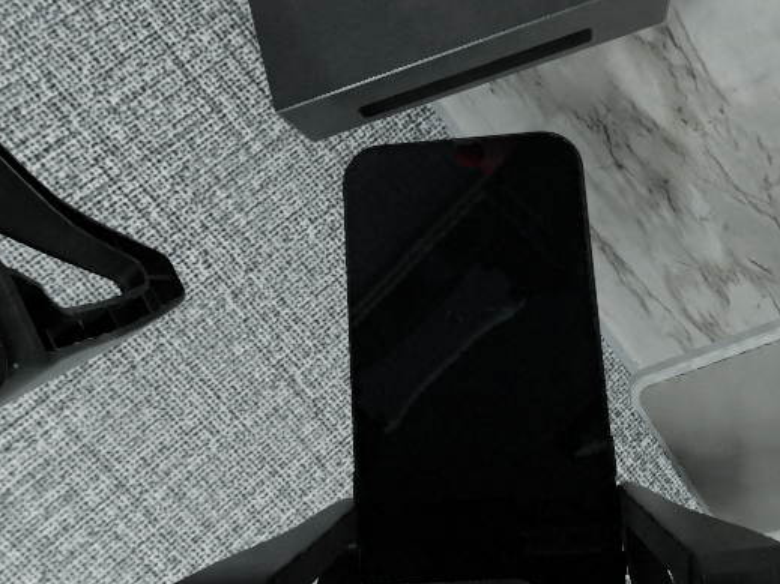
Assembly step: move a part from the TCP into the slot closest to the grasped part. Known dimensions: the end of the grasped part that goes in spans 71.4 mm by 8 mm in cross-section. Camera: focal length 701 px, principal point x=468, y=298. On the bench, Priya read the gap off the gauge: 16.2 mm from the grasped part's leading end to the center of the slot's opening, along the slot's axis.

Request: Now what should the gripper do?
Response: Tilt the part's tail end 11.0° to the right, pivoting on its leading end. Roll it 8.0° anticlockwise, as seen from its tail end. Move the part 9 mm to the right and 6 mm toward the viewer. Then push it straight in.
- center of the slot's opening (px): x=473, y=74
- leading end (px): x=459, y=141
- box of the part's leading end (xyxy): [361, 127, 558, 154]
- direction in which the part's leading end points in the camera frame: [-0.07, -0.98, 0.17]
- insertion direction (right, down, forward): [-0.26, -0.95, 0.15]
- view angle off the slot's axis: 64.2°
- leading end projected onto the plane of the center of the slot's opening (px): x=446, y=92
